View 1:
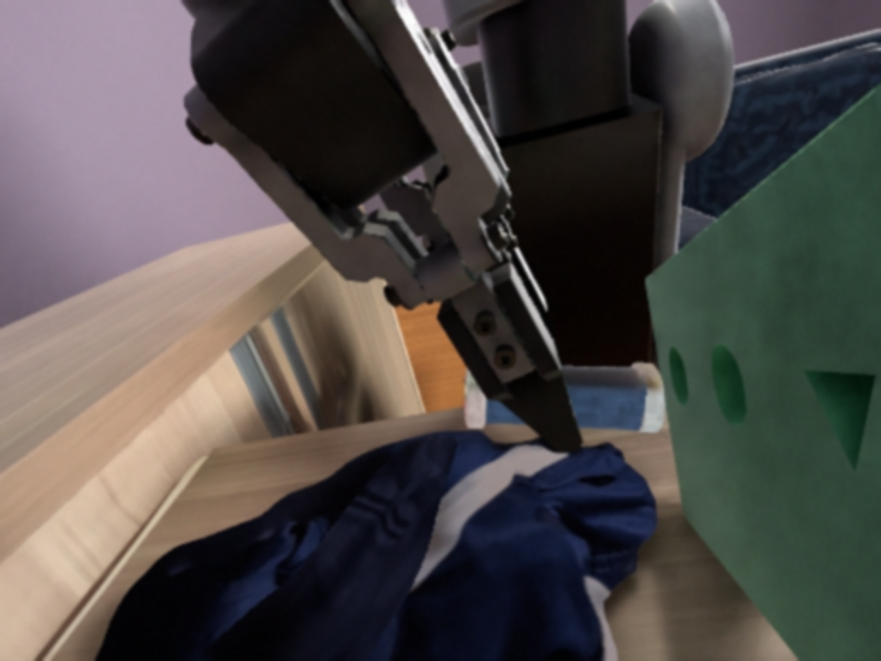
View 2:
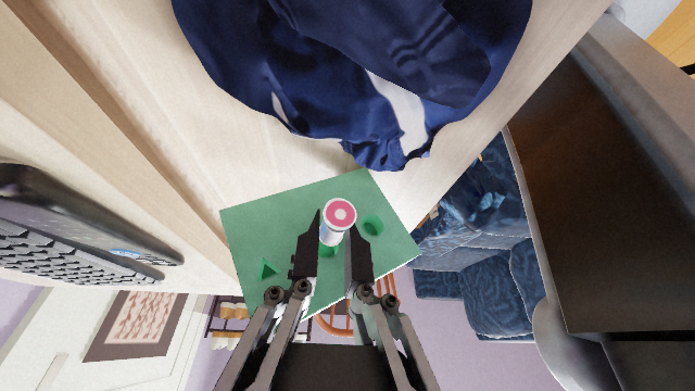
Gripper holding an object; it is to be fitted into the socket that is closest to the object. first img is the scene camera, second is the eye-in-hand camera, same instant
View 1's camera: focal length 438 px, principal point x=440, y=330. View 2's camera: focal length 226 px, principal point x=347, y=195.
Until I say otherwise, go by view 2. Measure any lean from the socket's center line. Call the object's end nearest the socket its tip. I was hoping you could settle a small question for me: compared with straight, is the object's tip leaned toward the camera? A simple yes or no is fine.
No
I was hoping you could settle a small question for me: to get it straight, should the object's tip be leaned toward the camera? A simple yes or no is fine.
Yes
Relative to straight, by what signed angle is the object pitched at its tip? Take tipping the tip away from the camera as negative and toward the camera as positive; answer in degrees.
-8°
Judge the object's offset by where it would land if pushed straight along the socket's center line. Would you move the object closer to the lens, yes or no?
Yes
